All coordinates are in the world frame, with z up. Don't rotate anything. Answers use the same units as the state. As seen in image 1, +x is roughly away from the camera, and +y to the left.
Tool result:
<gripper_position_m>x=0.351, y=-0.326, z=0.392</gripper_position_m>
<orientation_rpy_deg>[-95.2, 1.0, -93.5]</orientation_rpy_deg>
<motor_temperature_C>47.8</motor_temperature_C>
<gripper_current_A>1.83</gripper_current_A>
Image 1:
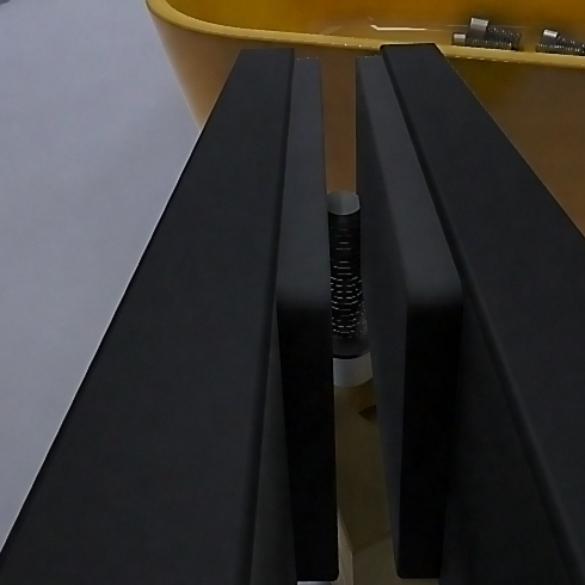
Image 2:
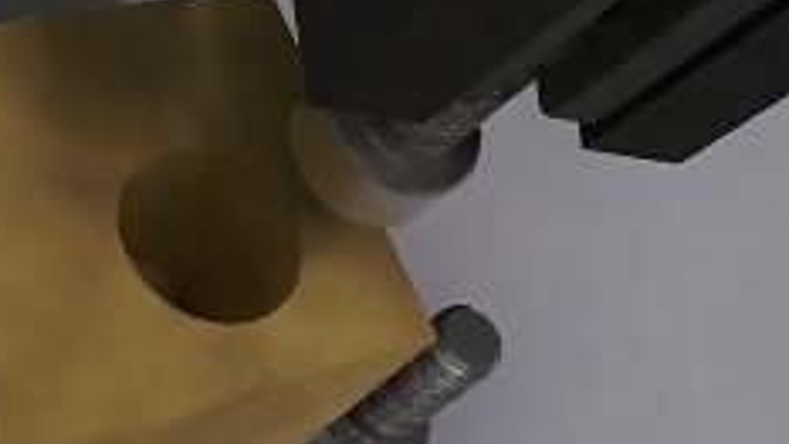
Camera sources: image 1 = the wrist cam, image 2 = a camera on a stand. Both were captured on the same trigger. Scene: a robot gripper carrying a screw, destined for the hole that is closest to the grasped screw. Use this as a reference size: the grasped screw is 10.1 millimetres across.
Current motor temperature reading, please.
47.8 C
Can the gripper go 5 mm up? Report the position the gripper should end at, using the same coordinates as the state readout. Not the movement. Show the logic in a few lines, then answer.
Now at x=0.351, y=-0.326, z=0.392
Move by x=0.000, y=0.000, z=0.005
x: 0.351 + 0.000 = 0.351
y: -0.326 + 0.000 = -0.326
z: 0.392 + 0.005 = 0.397
Final answer: x=0.351, y=-0.326, z=0.397
